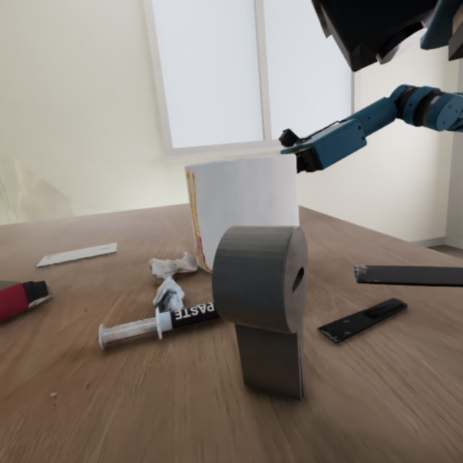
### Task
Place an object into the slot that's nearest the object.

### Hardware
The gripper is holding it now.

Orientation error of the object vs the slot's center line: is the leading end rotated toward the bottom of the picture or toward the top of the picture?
Down

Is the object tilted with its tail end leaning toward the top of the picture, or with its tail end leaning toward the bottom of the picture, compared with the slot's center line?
Up

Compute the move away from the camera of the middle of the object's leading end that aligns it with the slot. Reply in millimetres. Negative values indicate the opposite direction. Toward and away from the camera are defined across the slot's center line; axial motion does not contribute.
-5.9

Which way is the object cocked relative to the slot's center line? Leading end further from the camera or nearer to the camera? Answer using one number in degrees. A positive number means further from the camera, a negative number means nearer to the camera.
2
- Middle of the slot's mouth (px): (298, 278)
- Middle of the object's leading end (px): (352, 273)
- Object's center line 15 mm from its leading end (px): (403, 274)
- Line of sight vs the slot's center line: 77 degrees
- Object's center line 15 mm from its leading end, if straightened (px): (403, 276)
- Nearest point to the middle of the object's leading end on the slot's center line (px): (351, 283)
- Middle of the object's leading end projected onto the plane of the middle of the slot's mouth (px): (302, 269)
